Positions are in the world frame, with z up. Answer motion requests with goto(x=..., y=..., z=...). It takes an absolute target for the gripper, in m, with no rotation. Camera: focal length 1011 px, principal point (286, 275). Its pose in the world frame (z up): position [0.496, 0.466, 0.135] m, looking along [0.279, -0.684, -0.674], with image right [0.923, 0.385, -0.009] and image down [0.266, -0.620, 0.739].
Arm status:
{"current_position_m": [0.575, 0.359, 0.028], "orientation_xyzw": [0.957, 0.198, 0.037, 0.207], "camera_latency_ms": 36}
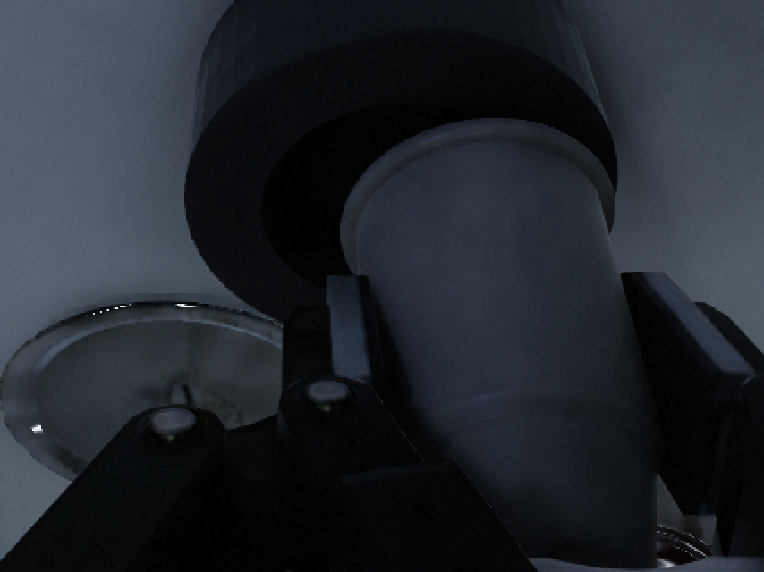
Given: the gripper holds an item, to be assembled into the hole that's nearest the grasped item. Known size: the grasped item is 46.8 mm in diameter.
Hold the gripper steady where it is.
goto(x=0.575, y=0.359, z=0.028)
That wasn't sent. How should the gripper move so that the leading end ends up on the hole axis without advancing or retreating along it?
goto(x=0.566, y=0.349, z=0.028)
